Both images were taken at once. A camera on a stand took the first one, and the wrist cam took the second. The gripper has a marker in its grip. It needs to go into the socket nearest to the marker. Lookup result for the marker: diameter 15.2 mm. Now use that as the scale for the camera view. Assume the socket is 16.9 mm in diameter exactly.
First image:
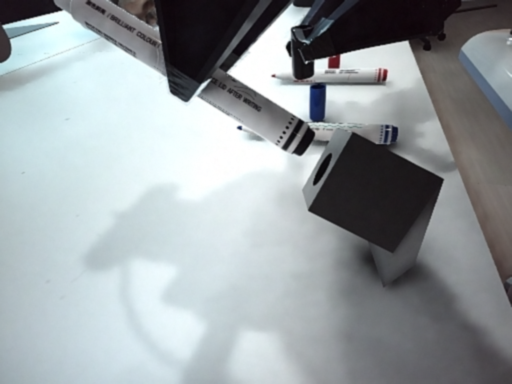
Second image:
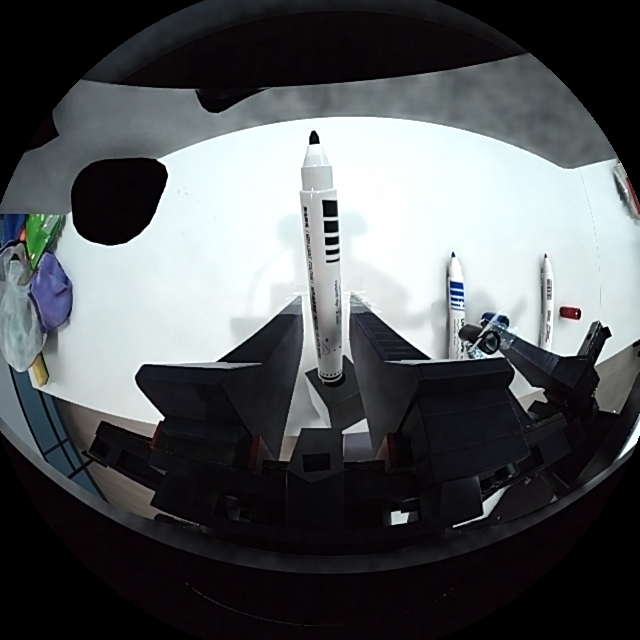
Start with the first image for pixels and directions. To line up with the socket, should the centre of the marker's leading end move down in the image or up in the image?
Down

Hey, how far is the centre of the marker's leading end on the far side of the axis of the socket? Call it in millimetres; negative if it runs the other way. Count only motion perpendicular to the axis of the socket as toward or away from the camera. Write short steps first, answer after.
The first image: leading end at [308, 145], socket at [322, 169]
The second image: leading end at [330, 377], socket at [333, 378]
Let g be the gap along the axis, d the offset away from the first image's camera, and s the offset downward in the first image
s ≈ -6.7 mm
In the first image it looks 10.3 mm out along the axis: 0.98 g + 0.2 d = 10.3
In the second image it looks -2.1 mm across the axis (right is positive): 0.88 d - 0.47 s = -2.1
Solving: g = 11.7 mm, d = -6.0 mm
Final answer: -6.0

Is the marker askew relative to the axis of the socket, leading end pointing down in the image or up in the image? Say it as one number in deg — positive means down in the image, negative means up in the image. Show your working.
Leading end at [308, 145]
50 mm back along its center line: [209, 83]
If it were straight, that would be at [204, 92]
The difference has a component of 9.8 px up in the image
At about 2.4 px/mm, that's 9.8 / 2.4 = 4.1 mm
Its rear end leans asin(4.1 / 50) = 5° that way, so its leading end points down in the image
Final answer: 5

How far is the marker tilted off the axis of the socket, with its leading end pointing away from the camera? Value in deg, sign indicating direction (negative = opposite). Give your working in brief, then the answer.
Leading end at [308, 145]
50 mm back along its center line: [209, 83]
If it were straight, that would be at [204, 92]
The difference has a component of 0.5 px away from the camera
At about 0.57 px/mm, that's 0.5 / 0.57 = 0.9 mm
Its rear end leans asin(0.9 / 50) = 1° that way, so its leading end points toward the camera
Final answer: -1

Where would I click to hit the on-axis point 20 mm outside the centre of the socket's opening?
[283, 149]

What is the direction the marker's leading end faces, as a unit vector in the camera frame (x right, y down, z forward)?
[0.85, 0.52, 0.05]

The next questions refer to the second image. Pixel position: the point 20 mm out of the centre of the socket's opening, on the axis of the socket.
[331, 358]

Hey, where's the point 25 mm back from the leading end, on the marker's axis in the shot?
[328, 350]

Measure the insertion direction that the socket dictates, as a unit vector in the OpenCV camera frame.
[0.13, 0.81, 0.57]

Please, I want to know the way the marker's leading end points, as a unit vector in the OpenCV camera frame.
[0.07, 0.78, 0.62]

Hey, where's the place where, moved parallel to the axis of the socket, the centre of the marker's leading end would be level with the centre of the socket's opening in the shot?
[332, 388]

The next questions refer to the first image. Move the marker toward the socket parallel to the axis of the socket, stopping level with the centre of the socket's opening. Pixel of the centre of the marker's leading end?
[332, 157]

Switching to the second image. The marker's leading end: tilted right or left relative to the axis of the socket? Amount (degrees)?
Left, 3°

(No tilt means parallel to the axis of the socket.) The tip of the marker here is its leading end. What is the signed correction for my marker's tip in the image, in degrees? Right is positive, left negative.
3°
